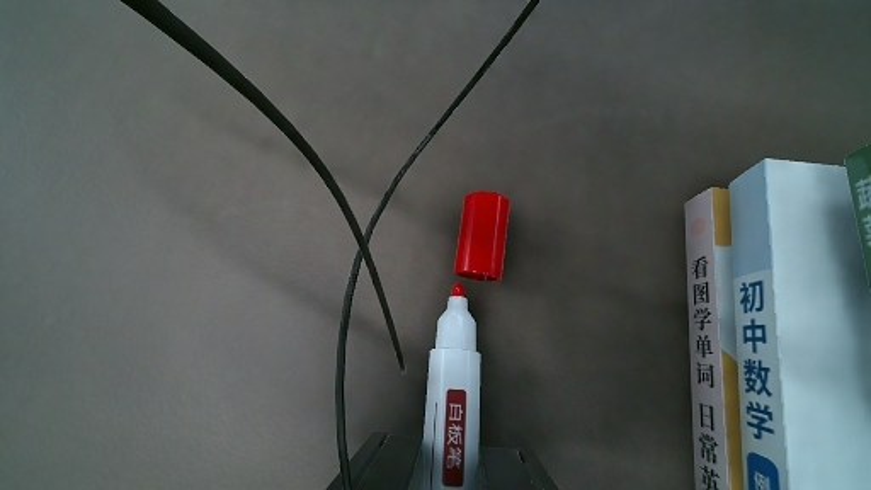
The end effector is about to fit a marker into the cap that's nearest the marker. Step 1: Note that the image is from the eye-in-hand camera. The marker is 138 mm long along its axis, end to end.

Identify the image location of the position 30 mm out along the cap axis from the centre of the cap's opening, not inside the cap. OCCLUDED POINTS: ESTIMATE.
(465, 366)

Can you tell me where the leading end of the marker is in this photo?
(458, 282)

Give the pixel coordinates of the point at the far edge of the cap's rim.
(476, 279)

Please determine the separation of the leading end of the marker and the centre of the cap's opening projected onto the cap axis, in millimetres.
2.5

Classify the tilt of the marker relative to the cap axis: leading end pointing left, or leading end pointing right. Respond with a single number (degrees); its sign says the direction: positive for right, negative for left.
-5

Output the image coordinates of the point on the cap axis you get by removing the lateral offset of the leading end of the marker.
(476, 283)

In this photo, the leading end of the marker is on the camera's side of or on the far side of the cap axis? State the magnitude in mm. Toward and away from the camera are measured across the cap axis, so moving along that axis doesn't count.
Unclear from this view: somewhere between 5.0 mm to the camera's side and 11.0 mm to the far side. I'd look again from closer, or from another side.

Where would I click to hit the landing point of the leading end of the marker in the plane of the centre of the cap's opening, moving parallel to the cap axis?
(459, 276)

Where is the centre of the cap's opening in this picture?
(477, 276)

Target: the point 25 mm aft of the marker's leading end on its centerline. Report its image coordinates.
(455, 354)

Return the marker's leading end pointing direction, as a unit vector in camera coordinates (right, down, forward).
[0.07, -0.91, 0.42]

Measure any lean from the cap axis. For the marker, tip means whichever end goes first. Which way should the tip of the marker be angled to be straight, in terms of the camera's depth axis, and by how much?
Toward the camera, 11°
